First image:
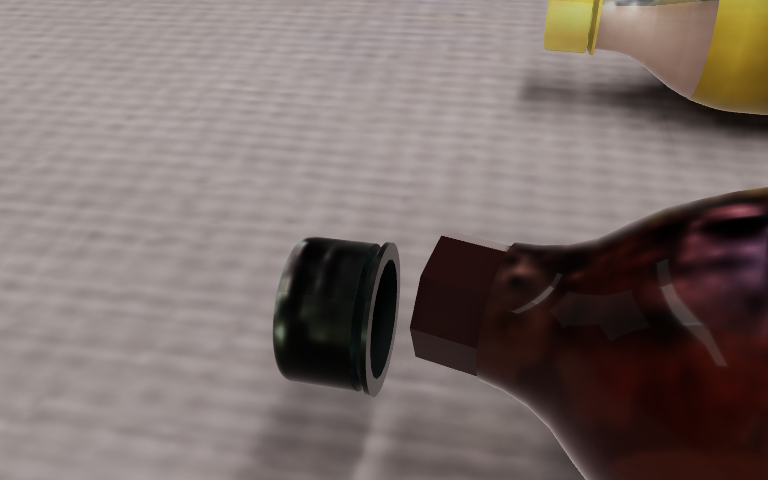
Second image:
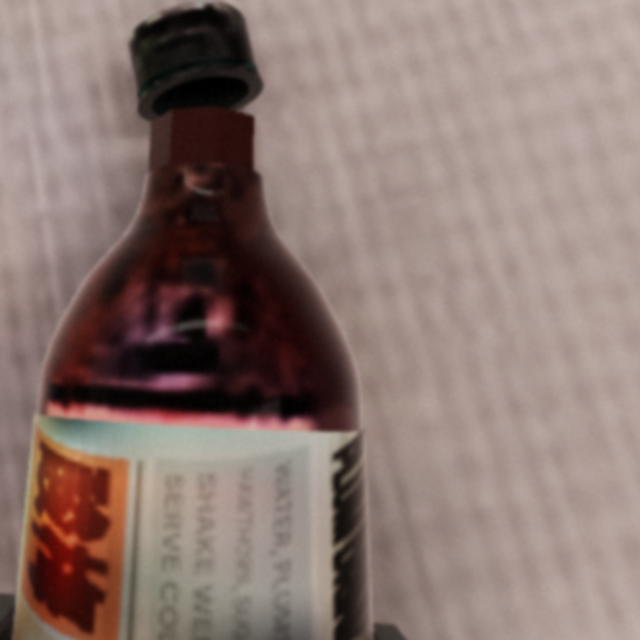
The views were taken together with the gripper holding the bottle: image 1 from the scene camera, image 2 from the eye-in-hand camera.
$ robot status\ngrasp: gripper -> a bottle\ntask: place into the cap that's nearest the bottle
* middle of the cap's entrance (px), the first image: (384, 318)
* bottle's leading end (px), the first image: (436, 293)
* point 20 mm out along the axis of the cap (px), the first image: (488, 331)
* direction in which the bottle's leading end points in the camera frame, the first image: [-0.90, -0.23, 0.37]
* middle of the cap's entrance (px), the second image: (200, 98)
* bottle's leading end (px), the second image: (206, 126)
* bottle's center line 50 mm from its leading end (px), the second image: (199, 363)
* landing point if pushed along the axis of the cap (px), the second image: (197, 84)
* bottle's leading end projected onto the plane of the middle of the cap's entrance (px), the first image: (381, 286)

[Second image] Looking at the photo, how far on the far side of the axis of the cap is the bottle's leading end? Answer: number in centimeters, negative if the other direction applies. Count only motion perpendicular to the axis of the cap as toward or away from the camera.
-0.9

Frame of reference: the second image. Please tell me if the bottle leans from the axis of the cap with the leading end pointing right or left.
right

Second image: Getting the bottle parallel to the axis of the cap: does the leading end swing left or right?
left

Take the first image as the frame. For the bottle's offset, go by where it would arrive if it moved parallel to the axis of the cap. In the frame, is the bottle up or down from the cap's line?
It's up from the line in the frame.

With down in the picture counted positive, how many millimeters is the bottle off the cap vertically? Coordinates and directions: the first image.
-6 mm
